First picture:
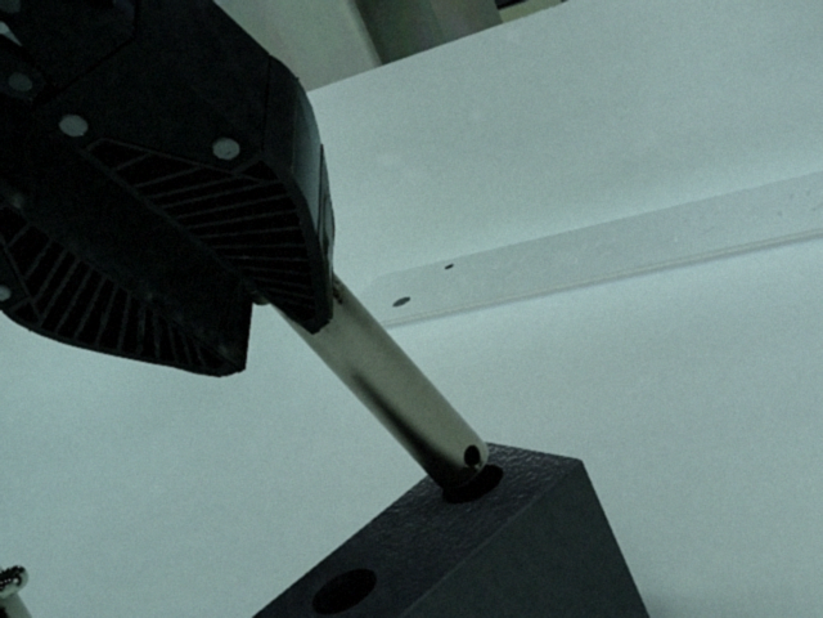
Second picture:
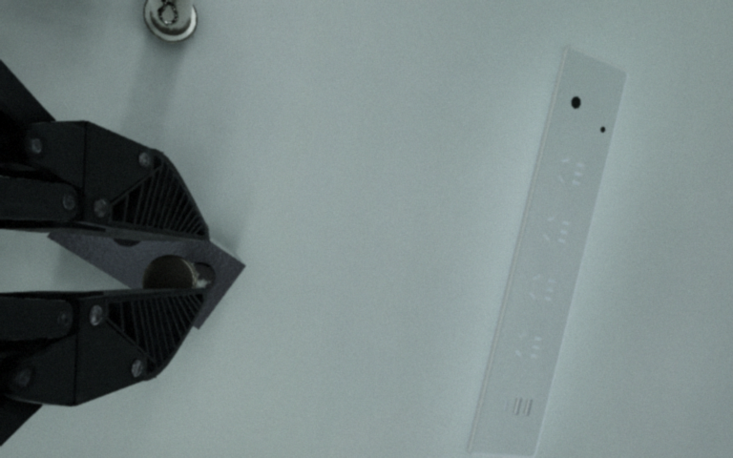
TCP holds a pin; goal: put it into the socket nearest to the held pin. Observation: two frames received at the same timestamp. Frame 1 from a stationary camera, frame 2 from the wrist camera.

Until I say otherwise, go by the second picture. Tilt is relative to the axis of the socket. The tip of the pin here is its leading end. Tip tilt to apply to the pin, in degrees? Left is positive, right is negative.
+12°
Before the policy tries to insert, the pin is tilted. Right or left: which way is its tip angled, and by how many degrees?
Right, 12 degrees
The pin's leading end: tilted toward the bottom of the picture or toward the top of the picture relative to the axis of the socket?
down
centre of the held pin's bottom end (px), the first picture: (464, 466)
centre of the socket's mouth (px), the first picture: (472, 484)
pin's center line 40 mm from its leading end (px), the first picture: (351, 342)
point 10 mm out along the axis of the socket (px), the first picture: (454, 446)
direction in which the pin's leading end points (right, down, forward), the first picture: [0.59, 0.69, 0.42]
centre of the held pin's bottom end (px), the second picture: (200, 279)
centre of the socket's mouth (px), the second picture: (199, 277)
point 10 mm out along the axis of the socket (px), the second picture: (201, 281)
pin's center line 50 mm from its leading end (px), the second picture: (177, 280)
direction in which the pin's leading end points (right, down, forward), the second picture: [-0.14, 0.09, 0.99]
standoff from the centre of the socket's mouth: 4.6 mm
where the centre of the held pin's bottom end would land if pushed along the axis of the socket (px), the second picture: (199, 277)
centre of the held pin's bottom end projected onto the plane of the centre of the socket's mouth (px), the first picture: (472, 484)
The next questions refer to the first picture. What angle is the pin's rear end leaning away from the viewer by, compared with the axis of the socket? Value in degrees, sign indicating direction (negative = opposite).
-7
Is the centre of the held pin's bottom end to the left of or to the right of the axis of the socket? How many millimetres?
0.0 mm
